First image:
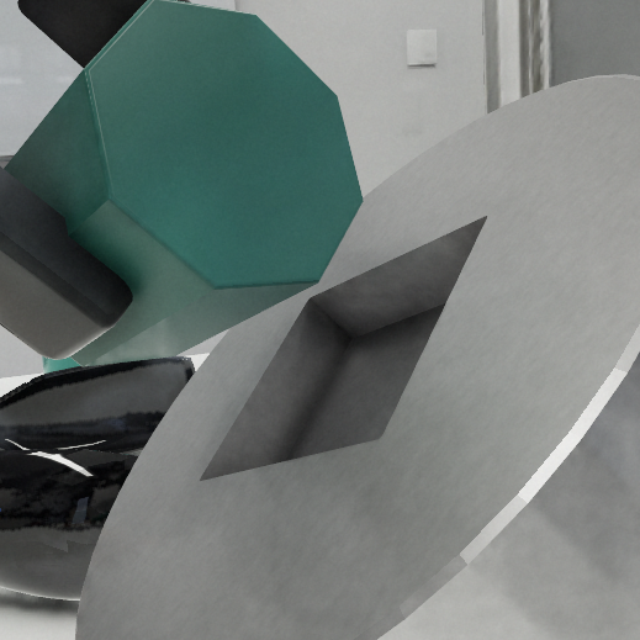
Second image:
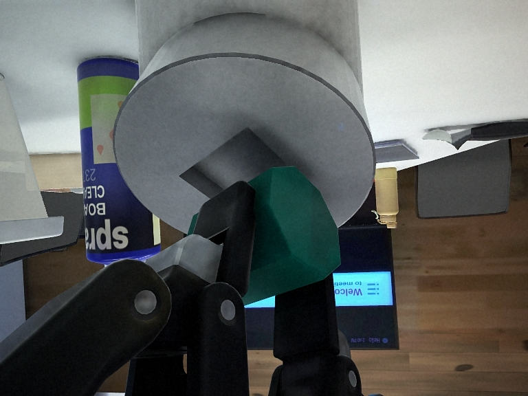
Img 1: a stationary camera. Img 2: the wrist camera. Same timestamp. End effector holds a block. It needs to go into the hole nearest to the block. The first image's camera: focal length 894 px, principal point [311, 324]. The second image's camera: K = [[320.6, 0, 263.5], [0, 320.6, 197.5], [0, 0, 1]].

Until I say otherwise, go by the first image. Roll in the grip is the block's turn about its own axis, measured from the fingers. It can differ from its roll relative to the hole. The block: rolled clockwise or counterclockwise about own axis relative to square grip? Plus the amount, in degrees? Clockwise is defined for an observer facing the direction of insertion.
counterclockwise, 1°

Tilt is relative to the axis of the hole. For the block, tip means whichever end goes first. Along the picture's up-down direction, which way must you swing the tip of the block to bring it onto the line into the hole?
Downward

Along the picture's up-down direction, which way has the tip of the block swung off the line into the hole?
Upward

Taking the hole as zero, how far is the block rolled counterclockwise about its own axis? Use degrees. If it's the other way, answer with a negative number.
1

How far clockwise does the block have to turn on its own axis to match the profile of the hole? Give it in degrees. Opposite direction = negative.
1

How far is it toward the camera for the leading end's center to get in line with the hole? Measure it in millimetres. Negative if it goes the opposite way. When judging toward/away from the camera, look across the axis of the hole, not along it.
11

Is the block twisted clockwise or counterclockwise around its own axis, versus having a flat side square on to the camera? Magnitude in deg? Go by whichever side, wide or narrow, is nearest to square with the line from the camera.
counterclockwise, 35°
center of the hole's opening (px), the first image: [337, 353]
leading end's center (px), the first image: [261, 285]
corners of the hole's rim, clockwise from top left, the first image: [309, 298], [488, 214], [380, 438], [198, 481]
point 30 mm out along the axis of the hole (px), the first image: [182, 207]
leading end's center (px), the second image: [266, 200]
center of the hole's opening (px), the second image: [243, 180]
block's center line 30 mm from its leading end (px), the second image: [259, 265]
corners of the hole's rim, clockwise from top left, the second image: [178, 176], [247, 126], [309, 185], [240, 220]
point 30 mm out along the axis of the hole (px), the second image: [234, 237]
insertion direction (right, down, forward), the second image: [0.07, -0.74, 0.67]
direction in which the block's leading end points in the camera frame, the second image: [0.09, -0.72, 0.69]
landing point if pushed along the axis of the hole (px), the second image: [268, 179]
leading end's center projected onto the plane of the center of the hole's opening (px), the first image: [316, 337]

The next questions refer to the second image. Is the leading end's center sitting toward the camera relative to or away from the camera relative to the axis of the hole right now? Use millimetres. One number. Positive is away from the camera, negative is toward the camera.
-3

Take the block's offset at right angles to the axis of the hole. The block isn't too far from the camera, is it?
No, it isn't.
